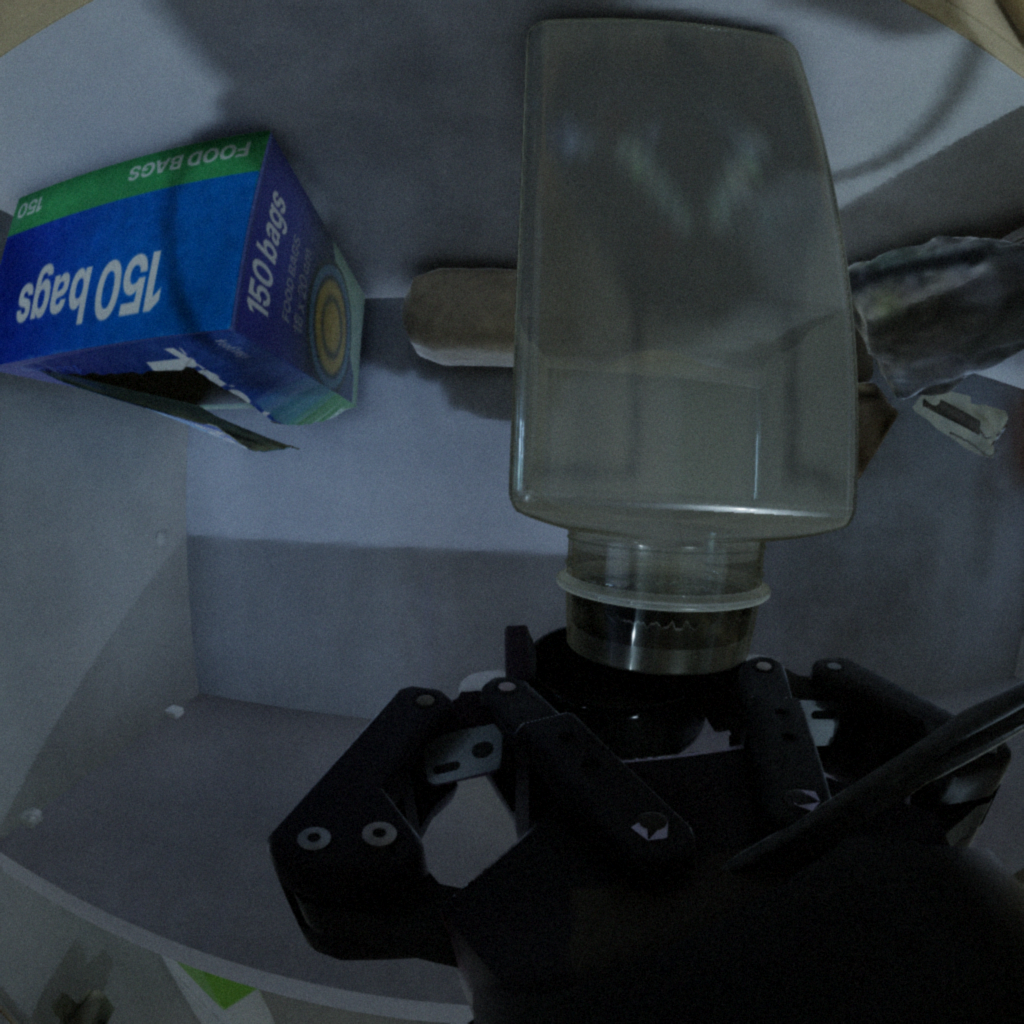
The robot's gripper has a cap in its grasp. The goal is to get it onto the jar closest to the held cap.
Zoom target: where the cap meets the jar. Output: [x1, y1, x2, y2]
[460, 460, 830, 830]
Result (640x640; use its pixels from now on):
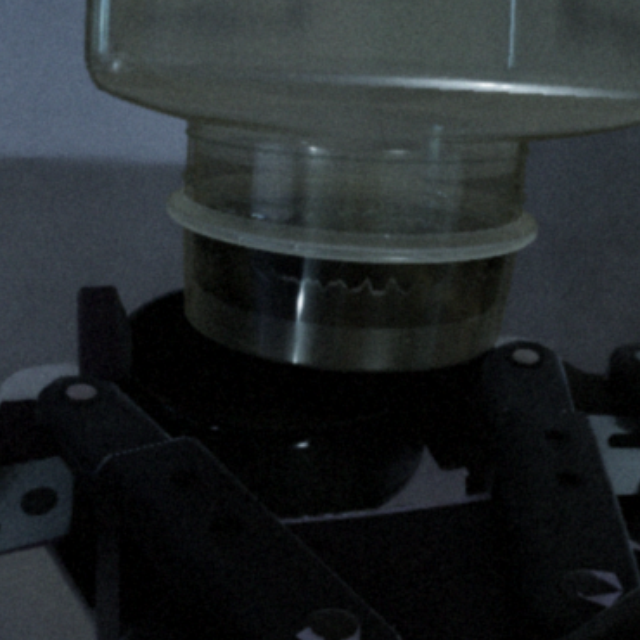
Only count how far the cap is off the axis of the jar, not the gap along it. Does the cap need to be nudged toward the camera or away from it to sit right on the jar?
Toward it
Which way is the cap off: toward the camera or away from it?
Away from the camera, 10.3 mm.
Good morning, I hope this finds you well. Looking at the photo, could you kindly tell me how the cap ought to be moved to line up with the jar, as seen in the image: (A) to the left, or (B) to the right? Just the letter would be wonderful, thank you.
B
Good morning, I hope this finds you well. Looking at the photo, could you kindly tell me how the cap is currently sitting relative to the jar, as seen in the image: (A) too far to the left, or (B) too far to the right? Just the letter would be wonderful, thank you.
A
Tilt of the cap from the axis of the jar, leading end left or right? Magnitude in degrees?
0°
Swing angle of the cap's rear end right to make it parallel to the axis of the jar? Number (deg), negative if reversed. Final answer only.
0
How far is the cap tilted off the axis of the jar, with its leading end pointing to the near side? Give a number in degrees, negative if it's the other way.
9
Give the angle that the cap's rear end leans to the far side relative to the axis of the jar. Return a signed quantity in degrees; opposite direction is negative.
9
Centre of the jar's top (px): (342, 316)
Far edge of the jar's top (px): (341, 276)
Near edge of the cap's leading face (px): (260, 430)
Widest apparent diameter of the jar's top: 316 px
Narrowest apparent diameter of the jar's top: 95 px
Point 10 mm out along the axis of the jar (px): (335, 377)
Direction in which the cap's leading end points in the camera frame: [-0.01, -0.98, -0.20]
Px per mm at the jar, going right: 6.5
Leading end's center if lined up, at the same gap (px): (336, 368)
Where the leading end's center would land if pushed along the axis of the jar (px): (280, 293)
